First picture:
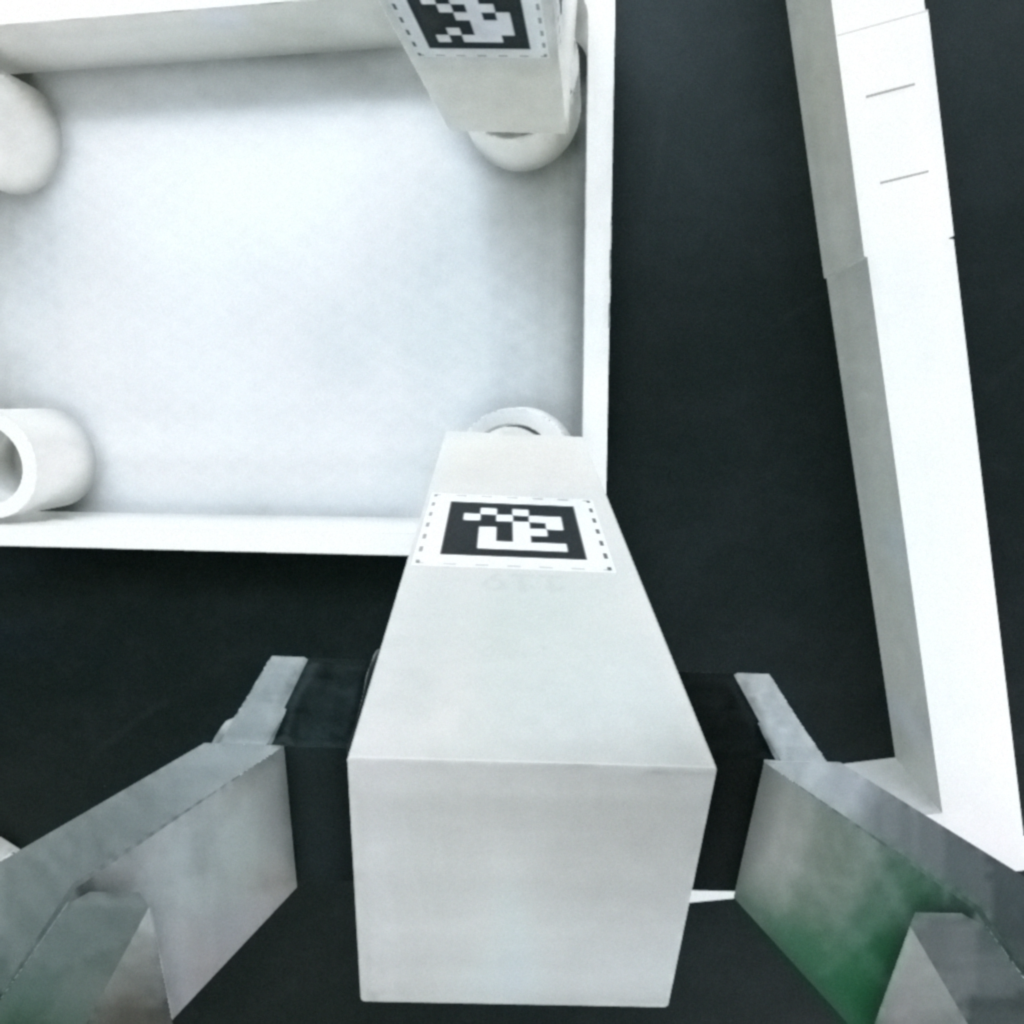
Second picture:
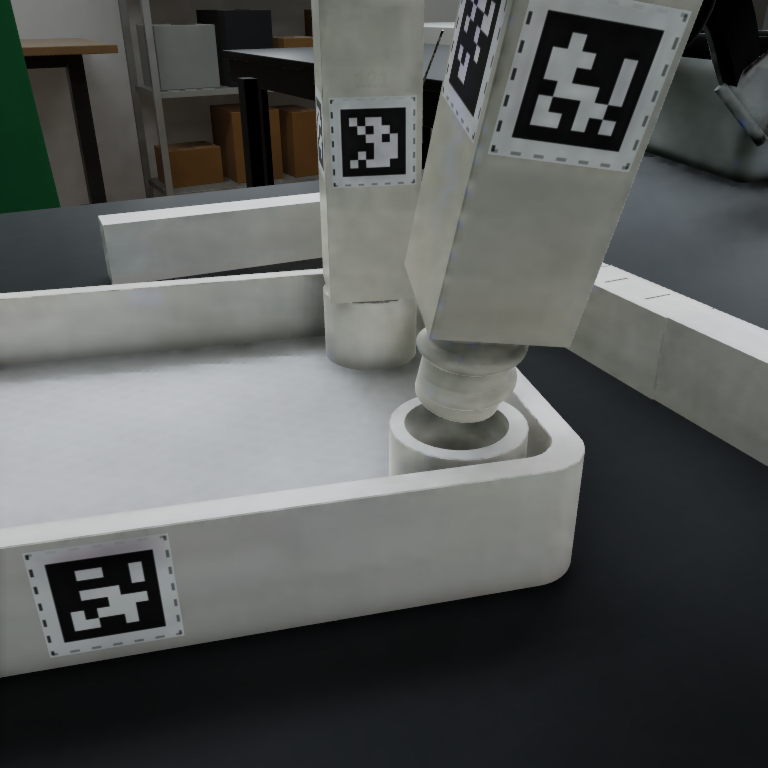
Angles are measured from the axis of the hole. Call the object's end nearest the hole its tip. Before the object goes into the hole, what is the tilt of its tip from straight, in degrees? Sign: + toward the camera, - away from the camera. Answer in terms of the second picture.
-10°
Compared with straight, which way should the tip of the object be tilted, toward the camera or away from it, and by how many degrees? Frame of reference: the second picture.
Toward the camera, 10°
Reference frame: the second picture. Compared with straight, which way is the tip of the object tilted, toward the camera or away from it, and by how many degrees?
Away from the camera, 10°
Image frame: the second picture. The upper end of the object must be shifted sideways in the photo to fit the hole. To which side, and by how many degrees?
Left, 11°
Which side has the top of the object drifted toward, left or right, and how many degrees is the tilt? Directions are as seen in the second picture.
Right, 11°
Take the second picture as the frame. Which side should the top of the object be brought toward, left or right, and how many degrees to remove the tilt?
Left, 11°
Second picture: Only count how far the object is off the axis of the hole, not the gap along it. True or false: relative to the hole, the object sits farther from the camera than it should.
True
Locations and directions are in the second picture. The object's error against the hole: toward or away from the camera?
Away
